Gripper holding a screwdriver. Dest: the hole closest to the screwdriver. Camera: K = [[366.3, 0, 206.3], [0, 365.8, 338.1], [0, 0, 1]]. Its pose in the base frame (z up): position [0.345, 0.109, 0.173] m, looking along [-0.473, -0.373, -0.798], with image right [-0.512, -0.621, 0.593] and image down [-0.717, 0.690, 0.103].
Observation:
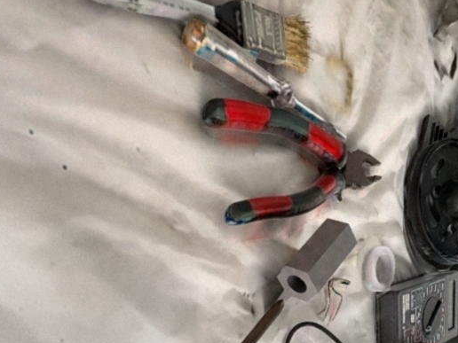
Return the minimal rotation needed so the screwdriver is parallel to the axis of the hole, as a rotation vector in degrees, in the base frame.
[4, 0, -2]

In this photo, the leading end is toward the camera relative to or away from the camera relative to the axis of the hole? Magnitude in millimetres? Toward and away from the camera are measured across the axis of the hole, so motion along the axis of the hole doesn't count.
3.8 mm toward

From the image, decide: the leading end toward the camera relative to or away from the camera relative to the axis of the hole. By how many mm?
3.8 mm toward

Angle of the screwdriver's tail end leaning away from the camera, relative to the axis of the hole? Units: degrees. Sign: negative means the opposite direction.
+4.4

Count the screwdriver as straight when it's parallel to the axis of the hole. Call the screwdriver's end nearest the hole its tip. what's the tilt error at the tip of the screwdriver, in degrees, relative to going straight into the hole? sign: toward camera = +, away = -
+4.4°

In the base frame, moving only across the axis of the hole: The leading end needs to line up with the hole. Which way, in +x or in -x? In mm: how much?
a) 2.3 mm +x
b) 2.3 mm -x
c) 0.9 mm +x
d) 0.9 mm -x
b

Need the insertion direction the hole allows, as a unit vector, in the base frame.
[0.00, -1.00, 0.00]

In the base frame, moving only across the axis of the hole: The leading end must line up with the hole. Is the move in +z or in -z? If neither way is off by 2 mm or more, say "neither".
-z

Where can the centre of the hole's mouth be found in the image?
[296, 284]

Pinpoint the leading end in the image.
[283, 299]

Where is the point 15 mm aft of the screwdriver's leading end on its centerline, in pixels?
[266, 319]

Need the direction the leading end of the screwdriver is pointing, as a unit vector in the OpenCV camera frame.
[0.64, -0.71, 0.30]

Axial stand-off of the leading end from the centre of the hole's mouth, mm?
15.9 mm

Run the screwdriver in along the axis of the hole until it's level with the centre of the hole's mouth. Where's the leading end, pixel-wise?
[299, 280]

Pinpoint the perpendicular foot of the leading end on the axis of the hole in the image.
[280, 303]
